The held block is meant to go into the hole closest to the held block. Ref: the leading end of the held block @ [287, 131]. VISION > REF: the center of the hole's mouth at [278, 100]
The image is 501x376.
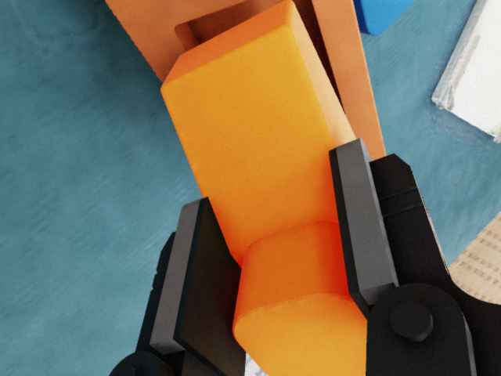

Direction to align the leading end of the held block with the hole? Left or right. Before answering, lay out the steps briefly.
Leading end at [287, 131], hole at [278, 100]
Gap along the axis ≈ 12.7 mm
Pushed straight in, it lands at [286, 99]
Its miss has a component of 7.6 px right
Scale that way ≈ 3.4 px/mm
Offset = 7.6 / 3.4 = 2.2 mm
So: left
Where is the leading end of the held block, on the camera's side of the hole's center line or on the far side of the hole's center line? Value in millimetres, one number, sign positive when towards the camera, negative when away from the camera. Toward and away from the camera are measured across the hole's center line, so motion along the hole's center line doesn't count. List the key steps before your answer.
Leading end at [287, 131], hole at [278, 100]
Gap along the axis ≈ 12.7 mm
Pushed straight in, it lands at [286, 99]
Its miss has a component of 0.2 px towards the camera
Scale that way ≈ 2.52 px/mm
Offset = 0.2 / 2.52 = 0.1 mm
So: 0.1
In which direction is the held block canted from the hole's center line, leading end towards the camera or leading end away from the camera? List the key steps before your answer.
If it were straight, the held block would be seen about 47° from end-on
It's seen about 31° from end-on
Its rear end leans 47 - 31 = 16° towards the camera, so its leading end points away from the camera
So: away
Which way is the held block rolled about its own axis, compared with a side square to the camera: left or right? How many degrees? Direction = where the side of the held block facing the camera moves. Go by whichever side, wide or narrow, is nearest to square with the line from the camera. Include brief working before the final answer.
Across its leading end, its midline runs from [237, 151] to [342, 109]
Square to the camera, that would run from [230, 127] to [346, 135]
So it's rolled about 29° left
So: 29° left
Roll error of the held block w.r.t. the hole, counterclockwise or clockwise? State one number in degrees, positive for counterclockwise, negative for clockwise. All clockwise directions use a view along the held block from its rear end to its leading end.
8
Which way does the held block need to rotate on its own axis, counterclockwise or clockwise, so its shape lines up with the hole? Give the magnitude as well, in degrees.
8° clockwise
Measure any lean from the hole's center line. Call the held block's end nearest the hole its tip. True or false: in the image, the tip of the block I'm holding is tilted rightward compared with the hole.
True
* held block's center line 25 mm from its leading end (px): [283, 186]
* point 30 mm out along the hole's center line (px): [281, 181]
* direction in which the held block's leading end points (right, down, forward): [0.11, -0.61, 0.78]
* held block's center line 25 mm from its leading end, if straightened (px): [292, 206]
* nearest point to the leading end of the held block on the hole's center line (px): [279, 132]
